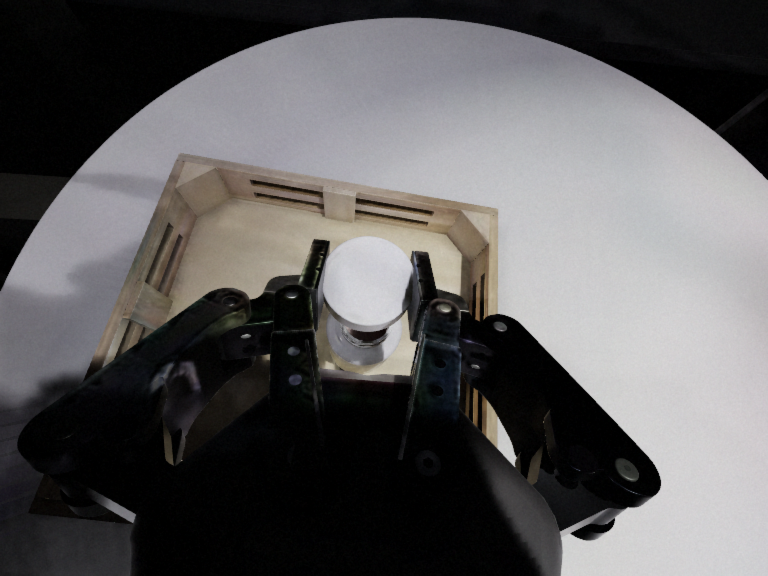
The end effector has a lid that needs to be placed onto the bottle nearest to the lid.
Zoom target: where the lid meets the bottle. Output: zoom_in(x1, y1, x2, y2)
zoom_in(270, 240, 450, 420)
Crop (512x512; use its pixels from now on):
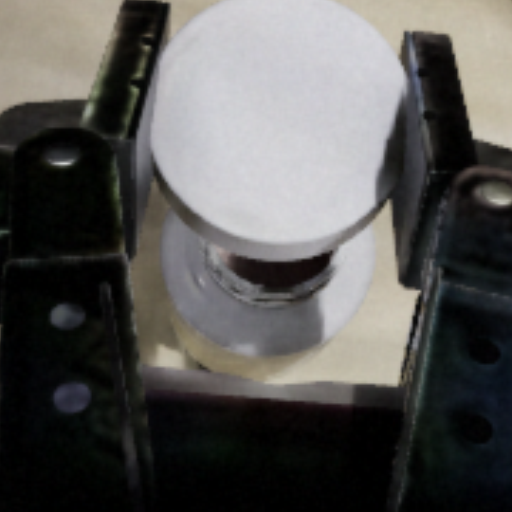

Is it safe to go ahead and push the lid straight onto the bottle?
Not yet. Shift the lid 0.5 cm right and 0.7 cm up in the image. Then slide it straight on.

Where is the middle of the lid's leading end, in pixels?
[277, 134]

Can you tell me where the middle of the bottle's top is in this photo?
[277, 221]

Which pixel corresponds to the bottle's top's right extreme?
[351, 223]

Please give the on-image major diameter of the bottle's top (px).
150 px

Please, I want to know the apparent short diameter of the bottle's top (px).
142 px

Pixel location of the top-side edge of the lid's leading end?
[279, 17]

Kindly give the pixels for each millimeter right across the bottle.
4.3

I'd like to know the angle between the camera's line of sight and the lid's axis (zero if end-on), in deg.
19 degrees

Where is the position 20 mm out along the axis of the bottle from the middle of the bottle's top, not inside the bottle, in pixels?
[283, 197]

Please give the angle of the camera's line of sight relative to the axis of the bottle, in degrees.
15 degrees

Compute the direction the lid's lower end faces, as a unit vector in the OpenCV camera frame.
[-0.11, 0.31, 0.94]

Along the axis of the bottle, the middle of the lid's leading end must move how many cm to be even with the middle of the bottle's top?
7.7 cm

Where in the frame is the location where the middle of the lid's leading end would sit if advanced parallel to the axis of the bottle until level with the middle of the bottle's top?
[254, 248]

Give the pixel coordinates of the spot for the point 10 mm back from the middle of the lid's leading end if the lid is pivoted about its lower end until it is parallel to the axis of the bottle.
[282, 111]
